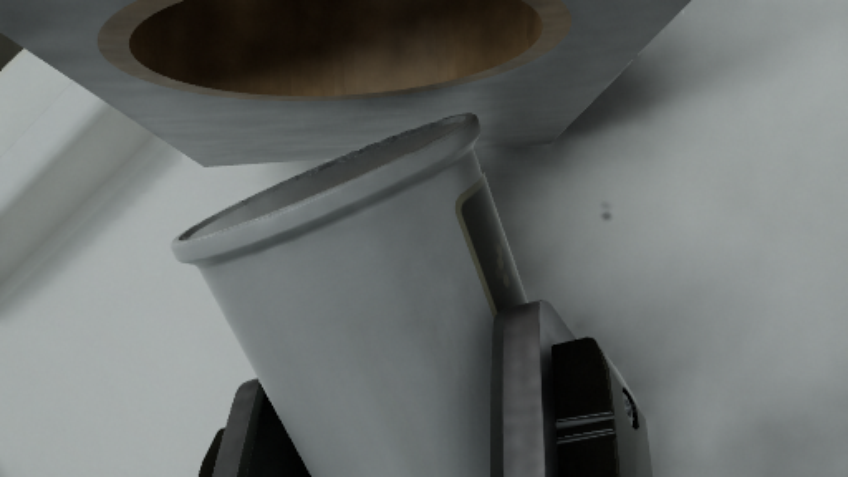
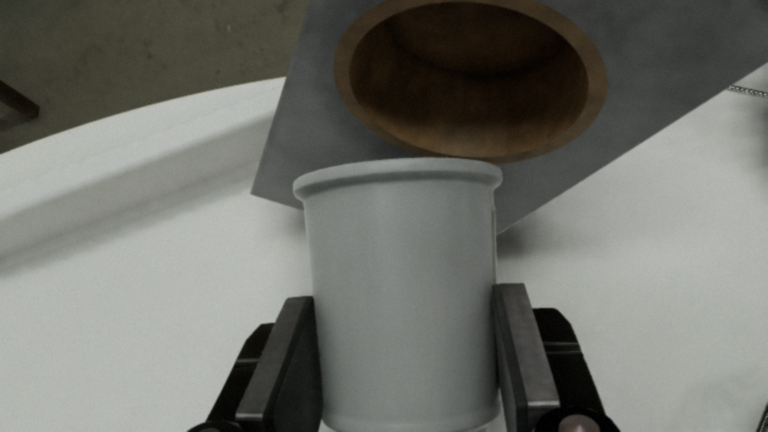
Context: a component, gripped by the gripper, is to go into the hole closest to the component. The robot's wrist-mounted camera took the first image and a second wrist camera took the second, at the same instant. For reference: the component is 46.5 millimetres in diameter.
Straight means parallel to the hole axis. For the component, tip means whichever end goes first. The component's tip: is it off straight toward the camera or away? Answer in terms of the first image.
Toward, by 13°.
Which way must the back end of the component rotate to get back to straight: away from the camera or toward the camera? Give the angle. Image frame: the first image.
Toward the camera, 13°
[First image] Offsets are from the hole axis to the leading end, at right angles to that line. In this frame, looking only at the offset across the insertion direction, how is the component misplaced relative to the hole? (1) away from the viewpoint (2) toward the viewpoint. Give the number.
1
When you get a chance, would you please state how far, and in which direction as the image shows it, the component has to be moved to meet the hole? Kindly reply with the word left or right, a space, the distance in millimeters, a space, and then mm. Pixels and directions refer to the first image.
right 3.3 mm
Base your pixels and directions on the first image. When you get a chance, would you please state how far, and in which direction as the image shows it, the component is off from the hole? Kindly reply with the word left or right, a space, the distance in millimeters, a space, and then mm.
left 3.3 mm
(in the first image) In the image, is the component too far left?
Yes
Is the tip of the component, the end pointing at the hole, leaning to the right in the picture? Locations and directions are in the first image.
No
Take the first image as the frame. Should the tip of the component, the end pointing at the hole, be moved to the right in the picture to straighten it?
Yes
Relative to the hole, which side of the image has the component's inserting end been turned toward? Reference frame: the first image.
Left
